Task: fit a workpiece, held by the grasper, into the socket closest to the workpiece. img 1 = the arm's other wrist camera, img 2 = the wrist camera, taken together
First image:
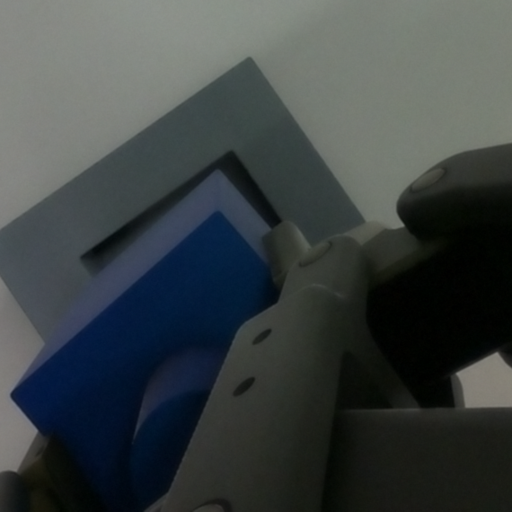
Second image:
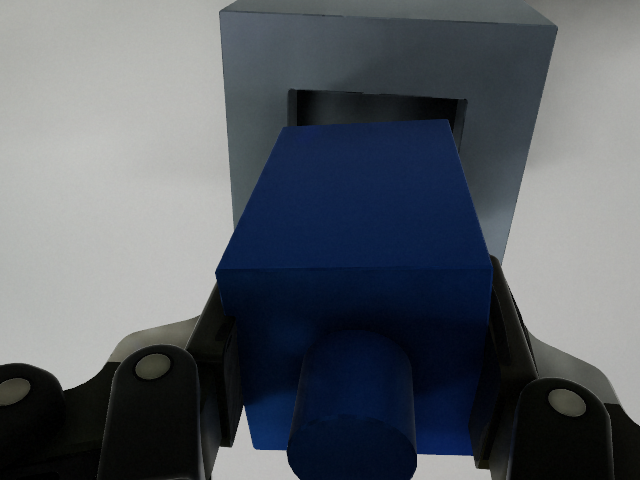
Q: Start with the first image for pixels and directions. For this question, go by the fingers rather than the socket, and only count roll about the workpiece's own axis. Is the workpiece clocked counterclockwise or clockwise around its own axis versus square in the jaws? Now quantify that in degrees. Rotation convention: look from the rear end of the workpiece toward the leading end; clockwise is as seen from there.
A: 5.8 degrees counterclockwise
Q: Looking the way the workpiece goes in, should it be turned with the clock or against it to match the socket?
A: With it
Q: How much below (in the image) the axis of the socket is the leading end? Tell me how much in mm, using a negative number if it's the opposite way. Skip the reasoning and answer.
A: 0
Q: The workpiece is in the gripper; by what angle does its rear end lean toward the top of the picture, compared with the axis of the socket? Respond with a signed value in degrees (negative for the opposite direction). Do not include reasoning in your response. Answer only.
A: -0.9
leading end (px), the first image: (209, 292)
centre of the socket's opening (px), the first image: (209, 280)
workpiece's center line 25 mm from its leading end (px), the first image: (208, 322)
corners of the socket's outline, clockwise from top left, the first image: (77, 257), (232, 148), (339, 302), (185, 416)
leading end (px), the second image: (366, 197)
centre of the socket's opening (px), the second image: (369, 175)
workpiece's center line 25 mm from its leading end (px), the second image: (364, 242)
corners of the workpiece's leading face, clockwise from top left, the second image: (281, 126), (448, 118), (443, 260), (298, 263)
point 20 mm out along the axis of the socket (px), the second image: (366, 206)
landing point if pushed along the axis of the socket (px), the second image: (368, 176)
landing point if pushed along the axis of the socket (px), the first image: (209, 279)
